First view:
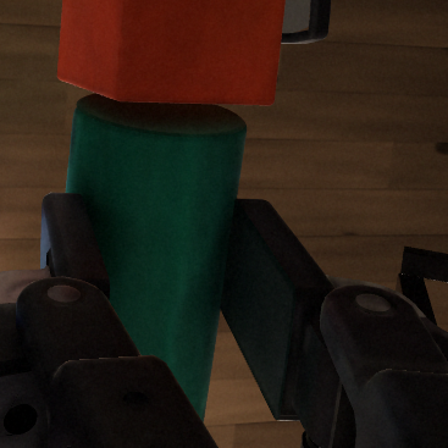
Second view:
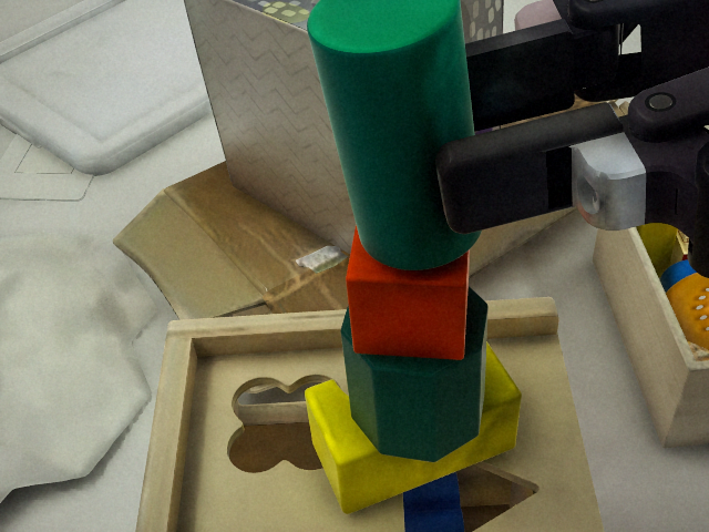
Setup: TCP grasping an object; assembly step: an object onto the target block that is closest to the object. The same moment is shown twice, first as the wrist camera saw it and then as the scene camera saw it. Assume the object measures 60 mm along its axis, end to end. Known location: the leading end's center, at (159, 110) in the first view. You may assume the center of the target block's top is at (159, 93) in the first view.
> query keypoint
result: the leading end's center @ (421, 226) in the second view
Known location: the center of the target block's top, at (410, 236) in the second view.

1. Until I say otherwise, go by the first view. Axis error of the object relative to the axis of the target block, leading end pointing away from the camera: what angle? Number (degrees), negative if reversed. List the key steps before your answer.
Leading end at (159, 110)
30 mm back along its center line: (140, 264)
If it were straight, that would be at (145, 271)
The difference has a component of 5.8 px away from the camera
At about 1.56 px/mm, that's 5.8 / 1.56 = 3.7 mm
Its tail end leans asin(3.7 / 30) = 7° that way, so its leading end points toward the camera
Answer: -7
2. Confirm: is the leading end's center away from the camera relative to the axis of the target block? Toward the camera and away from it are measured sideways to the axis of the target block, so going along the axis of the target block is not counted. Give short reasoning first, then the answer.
The first view: leading end at (159, 110), target block at (159, 93)
The second view: leading end at (421, 226), target block at (410, 236)
Let g be the gap along the axis, d the offset away from the first view's camera, and s the offset to the right in the first view
s ≈ 0.4 mm
In the first view it looks 3.1 mm out along the axis: 0.99 g - 0.1 d = 3.1
In the second view it looks 2.7 mm across the axis (right is positive): -0.93 d + 0.36 s = 2.7
Solving: g = 2.9 mm, d = -2.7 mm
Answer: no
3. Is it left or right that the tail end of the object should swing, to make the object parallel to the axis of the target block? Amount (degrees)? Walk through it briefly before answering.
Leading end at (159, 110)
30 mm back along its center line: (140, 264)
If it were straight, that would be at (145, 271)
The difference has a component of 4.8 px left
At about 5.49 px/mm, that's 4.8 / 5.49 = 0.9 mm
Its tail end leans asin(0.9 / 30) = 2° that way, so its leading end points right
Answer: right, 2°
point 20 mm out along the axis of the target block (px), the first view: (149, 200)
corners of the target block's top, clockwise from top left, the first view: (54, 80), (195, 86), (276, 107), (114, 102)
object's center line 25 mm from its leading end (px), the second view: (406, 147)
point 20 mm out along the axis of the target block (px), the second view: (408, 173)
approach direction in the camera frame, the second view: [0.06, 0.70, 0.71]
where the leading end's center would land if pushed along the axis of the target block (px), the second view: (421, 234)
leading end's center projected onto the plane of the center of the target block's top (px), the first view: (161, 95)
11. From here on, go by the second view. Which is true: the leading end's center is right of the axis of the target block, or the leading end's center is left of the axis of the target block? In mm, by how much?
right, 2.7 mm
